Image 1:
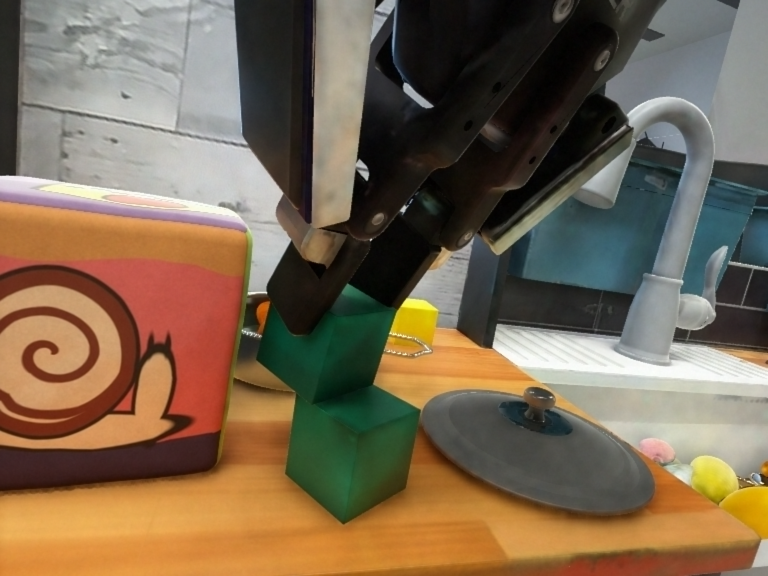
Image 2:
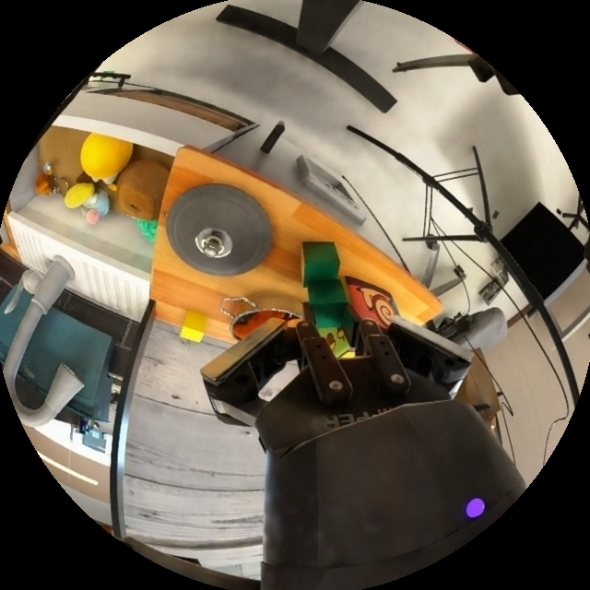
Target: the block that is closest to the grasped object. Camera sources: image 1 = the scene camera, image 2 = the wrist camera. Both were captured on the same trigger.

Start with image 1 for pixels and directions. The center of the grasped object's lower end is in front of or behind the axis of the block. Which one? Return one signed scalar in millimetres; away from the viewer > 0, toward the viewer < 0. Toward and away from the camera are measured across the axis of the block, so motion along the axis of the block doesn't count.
+10
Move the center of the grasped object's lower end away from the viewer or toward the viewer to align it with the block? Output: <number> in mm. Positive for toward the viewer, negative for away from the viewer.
+10
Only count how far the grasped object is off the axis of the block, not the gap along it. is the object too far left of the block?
yes
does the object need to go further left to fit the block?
no
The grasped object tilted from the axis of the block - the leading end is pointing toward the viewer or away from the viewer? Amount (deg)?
Away, 5.6 deg
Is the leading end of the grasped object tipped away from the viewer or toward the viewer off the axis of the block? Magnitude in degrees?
Away, 5.6 deg
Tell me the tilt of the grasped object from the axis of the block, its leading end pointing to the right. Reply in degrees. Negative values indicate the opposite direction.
-7.0
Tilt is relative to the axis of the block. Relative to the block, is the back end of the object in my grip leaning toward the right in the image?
Yes
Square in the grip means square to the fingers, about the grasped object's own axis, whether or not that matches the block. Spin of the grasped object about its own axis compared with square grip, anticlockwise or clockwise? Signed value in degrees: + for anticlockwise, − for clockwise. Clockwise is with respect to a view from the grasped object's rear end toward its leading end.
+4.5
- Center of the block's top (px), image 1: (359, 400)
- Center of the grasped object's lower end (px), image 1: (315, 373)
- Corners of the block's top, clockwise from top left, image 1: (295, 392), (359, 376), (422, 409), (358, 433)
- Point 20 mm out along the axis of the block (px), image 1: (369, 342)
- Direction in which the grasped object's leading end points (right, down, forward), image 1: [-0.29, 0.92, 0.25]
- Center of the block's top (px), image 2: (321, 275)
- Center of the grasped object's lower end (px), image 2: (323, 292)
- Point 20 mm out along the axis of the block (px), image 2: (324, 293)
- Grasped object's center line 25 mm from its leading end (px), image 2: (327, 312)
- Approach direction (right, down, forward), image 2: [-0.04, -0.76, 0.65]
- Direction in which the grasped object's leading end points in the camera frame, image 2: [-0.03, -0.65, 0.76]
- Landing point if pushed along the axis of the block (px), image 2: (323, 290)
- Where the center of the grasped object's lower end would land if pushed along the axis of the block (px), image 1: (314, 381)
